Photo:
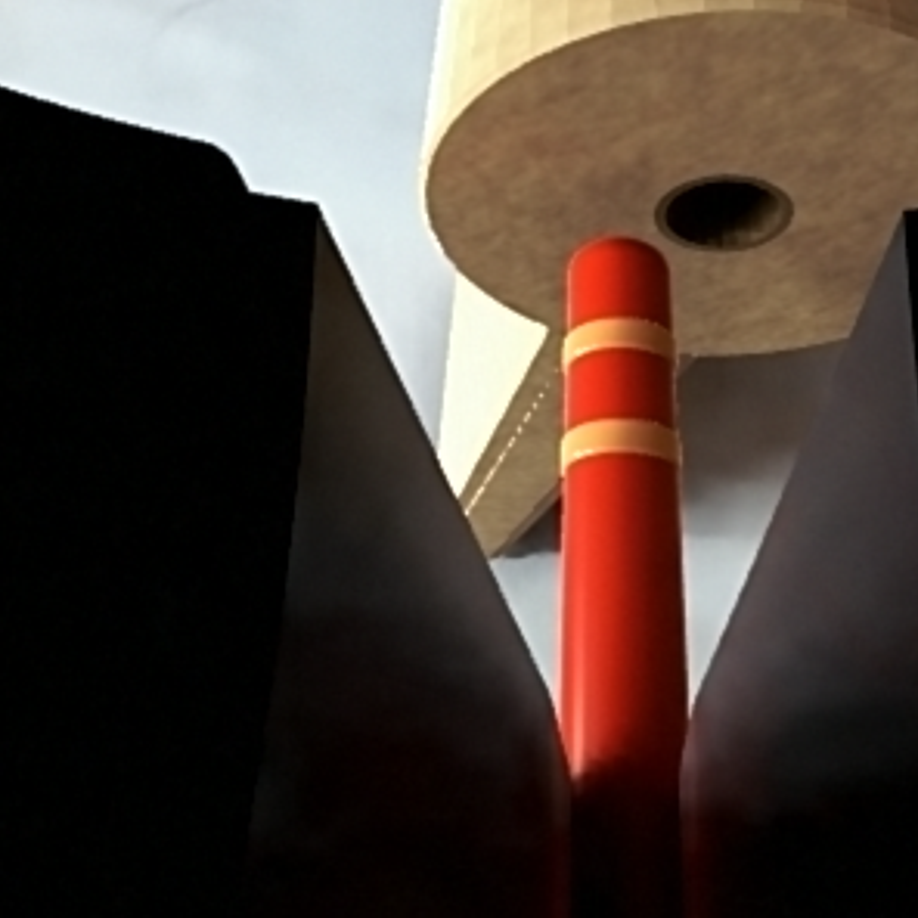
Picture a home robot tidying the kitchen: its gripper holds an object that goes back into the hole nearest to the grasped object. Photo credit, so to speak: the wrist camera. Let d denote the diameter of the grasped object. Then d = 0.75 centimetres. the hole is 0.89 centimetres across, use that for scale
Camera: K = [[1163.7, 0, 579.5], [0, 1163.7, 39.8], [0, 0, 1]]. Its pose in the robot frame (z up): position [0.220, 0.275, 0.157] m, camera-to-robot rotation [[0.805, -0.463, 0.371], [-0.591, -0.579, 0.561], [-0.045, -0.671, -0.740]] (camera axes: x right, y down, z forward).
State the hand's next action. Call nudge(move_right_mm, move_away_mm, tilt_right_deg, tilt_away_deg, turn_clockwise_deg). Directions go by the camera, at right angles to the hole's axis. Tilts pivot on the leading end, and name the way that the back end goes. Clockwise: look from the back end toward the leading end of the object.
nudge(7.8, 4.0, 0, -1, 0)

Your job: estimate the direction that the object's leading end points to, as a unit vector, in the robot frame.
[0.60, 0.80, 0.02]

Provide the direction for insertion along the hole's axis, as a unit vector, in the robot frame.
[0.61, 0.80, 0.00]

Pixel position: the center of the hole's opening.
(723, 215)

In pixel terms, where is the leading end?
(619, 255)

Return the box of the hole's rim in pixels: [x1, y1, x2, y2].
[664, 181, 782, 247]

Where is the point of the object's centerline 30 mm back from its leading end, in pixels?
(624, 738)

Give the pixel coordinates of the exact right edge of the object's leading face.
(669, 253)

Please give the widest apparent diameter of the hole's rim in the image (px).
118 px

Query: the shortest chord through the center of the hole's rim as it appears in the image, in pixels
66 px

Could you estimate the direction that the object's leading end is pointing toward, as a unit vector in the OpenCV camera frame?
[0.01, -0.75, 0.66]

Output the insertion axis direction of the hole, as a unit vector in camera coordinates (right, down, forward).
[0.02, -0.74, 0.67]

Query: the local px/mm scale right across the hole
13.1

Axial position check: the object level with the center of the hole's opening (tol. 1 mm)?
No

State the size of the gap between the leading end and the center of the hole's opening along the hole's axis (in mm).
5.7 mm

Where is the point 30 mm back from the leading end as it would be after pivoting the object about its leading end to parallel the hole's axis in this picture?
(621, 736)

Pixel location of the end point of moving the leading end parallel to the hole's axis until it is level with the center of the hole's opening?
(618, 188)
